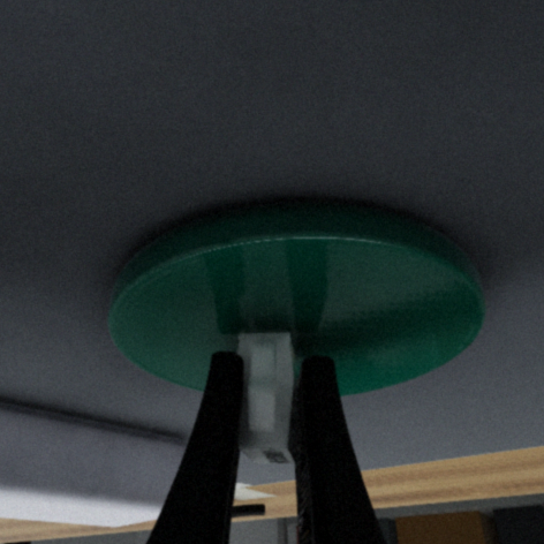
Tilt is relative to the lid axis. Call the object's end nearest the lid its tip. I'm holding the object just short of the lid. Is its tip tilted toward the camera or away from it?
Toward the camera.

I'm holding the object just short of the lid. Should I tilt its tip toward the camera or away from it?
Away from the camera.

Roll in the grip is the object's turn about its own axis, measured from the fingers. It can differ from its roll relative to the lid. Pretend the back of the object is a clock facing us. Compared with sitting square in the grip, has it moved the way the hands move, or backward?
It has moved backward, 9°.

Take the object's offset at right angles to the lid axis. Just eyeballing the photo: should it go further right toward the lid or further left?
It should go further right.

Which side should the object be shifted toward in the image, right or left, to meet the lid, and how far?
Right, 5.8 mm
